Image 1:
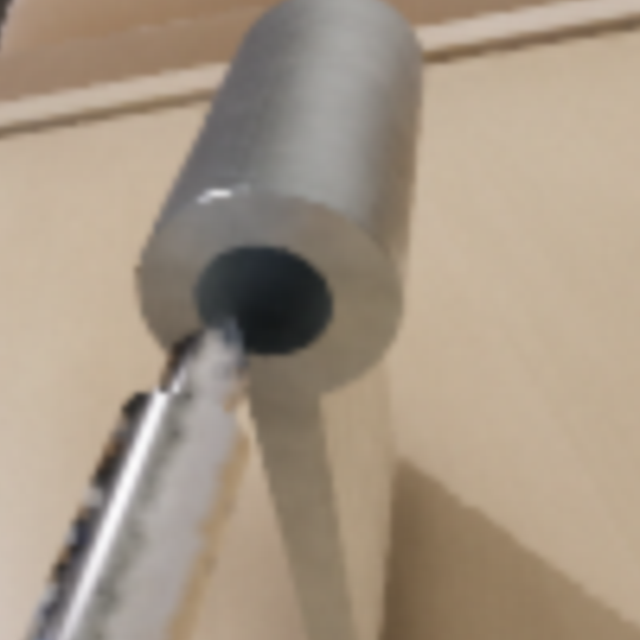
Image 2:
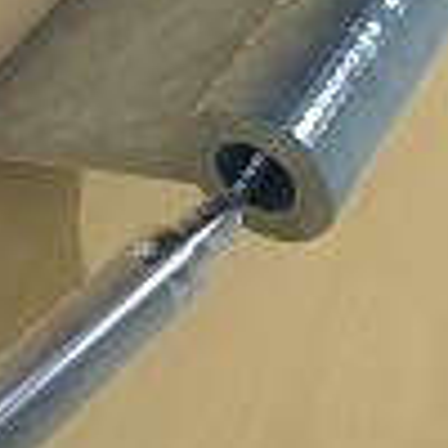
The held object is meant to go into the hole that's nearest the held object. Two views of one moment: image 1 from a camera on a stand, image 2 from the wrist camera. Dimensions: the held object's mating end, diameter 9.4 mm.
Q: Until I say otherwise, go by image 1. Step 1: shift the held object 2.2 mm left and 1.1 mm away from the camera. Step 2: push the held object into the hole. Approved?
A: Not yet. That move goes the wrong way. Swing the held object's back end 2° right and 10° toward the camera, pivoting on its leading end. Move the held object 2.2 mm right and 1.1 mm away from the camera. Then slide it straight in.
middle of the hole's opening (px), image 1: [261, 302]
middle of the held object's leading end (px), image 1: [226, 318]
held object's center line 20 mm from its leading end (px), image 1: [149, 526]
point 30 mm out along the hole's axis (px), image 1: [183, 582]
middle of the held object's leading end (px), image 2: [243, 196]
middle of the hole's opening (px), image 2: [255, 177]
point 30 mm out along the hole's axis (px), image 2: [122, 366]
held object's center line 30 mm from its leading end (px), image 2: [63, 362]
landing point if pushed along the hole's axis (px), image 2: [263, 168]
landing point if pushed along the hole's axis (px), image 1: [237, 284]
